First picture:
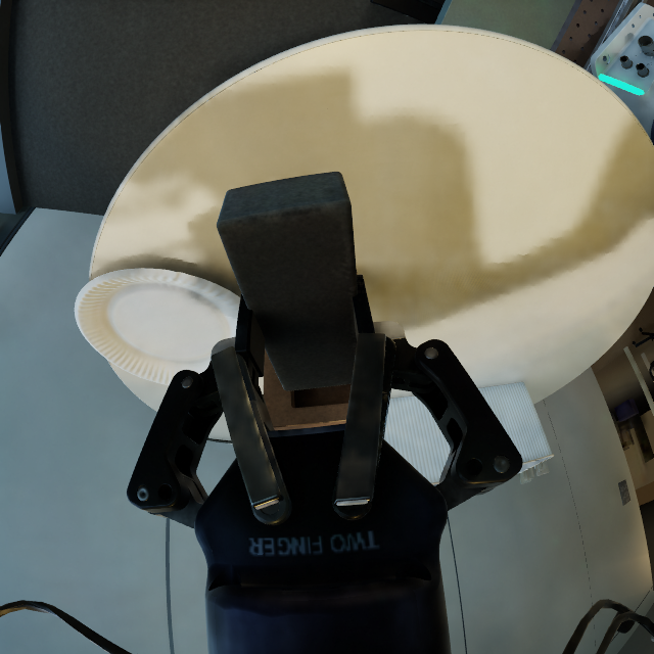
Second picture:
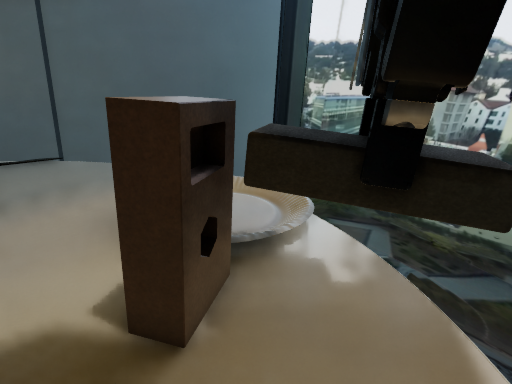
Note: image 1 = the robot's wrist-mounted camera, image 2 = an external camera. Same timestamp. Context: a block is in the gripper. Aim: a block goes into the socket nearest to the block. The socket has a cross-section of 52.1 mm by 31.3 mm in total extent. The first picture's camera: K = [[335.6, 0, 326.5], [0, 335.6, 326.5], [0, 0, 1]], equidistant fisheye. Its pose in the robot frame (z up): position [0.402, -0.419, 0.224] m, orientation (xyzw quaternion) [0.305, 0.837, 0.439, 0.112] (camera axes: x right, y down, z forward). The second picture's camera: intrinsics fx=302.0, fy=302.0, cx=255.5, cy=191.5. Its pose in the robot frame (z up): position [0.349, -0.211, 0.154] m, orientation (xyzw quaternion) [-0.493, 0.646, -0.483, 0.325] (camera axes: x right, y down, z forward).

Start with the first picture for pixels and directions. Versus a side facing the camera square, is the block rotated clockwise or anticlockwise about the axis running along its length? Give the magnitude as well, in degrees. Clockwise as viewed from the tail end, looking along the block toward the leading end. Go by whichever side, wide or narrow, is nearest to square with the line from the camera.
6° clockwise

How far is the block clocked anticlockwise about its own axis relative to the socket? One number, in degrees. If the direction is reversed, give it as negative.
+1

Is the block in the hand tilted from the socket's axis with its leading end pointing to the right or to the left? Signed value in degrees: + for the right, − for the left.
0

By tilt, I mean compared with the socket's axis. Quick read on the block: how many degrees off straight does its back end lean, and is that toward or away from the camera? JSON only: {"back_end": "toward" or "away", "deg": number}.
{"back_end": "away", "deg": 3}

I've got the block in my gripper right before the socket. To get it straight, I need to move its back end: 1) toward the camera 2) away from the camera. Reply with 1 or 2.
1

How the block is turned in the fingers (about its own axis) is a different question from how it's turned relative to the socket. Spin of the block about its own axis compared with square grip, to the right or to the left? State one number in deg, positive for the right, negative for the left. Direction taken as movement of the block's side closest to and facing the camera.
+1

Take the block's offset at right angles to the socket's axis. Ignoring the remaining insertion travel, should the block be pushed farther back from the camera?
Yes.

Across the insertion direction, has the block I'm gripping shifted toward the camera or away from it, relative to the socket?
It has shifted toward the camera.
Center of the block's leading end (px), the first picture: (321, 369)
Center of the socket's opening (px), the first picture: (325, 385)
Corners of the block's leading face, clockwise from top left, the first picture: (283, 356), (355, 346), (362, 383), (284, 393)
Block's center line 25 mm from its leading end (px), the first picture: (316, 347)
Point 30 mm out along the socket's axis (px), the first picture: (321, 365)
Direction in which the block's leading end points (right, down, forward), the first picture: [0.10, 0.62, 0.78]
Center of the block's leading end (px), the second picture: (256, 150)
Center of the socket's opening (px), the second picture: (210, 149)
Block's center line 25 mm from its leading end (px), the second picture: (298, 157)
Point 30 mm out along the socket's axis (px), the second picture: (258, 155)
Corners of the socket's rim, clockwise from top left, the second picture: (190, 128), (225, 120), (224, 165), (190, 186)
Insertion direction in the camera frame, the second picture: [-0.96, -0.13, 0.23]
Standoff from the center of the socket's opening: 28.7 mm
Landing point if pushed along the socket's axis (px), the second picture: (210, 145)
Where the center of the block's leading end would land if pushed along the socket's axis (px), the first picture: (325, 388)
